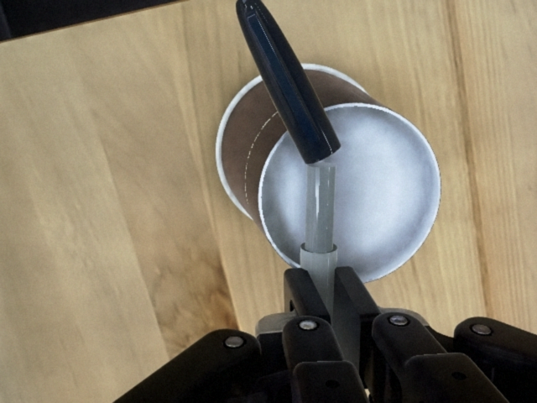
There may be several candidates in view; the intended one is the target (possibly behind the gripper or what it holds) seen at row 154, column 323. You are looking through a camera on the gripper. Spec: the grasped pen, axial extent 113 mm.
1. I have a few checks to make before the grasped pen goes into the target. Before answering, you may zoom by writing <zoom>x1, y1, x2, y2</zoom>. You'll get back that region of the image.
<zoom>290, 130, 420, 260</zoom>
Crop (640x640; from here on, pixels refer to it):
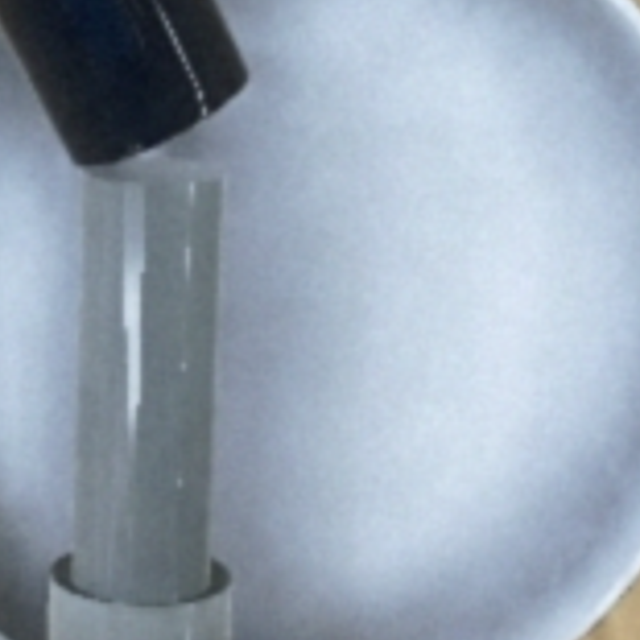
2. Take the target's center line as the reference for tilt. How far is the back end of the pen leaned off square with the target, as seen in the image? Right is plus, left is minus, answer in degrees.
-28.1°
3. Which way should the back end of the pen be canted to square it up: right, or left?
It should be canted right.
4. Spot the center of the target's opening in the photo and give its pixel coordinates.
(161, 120)
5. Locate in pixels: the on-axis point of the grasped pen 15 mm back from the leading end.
(146, 401)
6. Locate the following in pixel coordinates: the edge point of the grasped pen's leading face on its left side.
(81, 170)
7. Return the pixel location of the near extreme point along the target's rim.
(170, 136)
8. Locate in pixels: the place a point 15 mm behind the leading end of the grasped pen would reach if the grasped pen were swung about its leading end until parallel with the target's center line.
(256, 374)
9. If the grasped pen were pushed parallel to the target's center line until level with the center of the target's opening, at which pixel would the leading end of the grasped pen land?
(134, 133)
